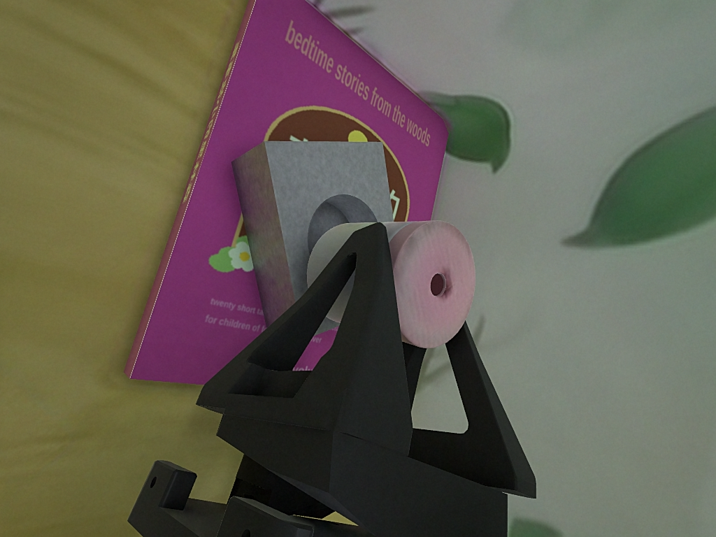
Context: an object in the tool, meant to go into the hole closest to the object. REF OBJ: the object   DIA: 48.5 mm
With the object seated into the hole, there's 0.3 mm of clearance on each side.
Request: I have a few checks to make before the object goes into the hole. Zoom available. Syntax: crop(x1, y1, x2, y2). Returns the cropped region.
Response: crop(270, 140, 520, 390)
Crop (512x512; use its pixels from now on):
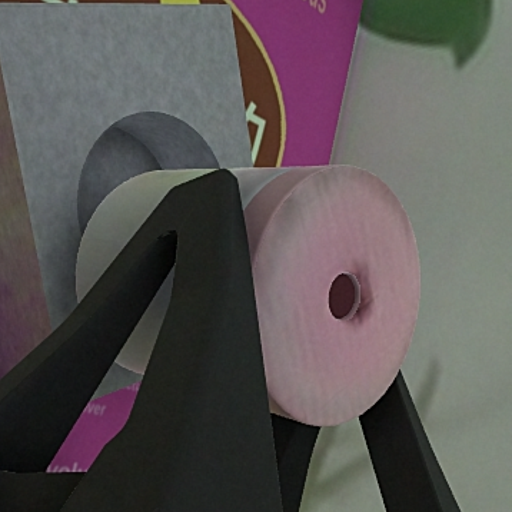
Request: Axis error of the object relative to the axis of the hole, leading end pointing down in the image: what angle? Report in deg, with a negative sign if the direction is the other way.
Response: -3
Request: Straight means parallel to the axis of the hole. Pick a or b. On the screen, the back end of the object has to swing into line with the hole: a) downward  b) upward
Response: b
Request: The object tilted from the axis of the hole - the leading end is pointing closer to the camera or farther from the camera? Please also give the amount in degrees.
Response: Farther, 1°
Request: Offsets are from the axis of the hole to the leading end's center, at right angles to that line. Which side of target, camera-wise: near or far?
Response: Near.
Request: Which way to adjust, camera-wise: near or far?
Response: Far.
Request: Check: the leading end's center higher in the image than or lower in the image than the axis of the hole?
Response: Lower
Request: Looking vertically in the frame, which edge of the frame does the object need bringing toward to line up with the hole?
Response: The top edge
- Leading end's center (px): (161, 272)
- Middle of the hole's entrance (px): (158, 207)
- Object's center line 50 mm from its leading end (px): (322, 293)
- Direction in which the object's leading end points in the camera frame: [-0.61, -0.07, 0.79]
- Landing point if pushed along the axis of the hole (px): (130, 271)
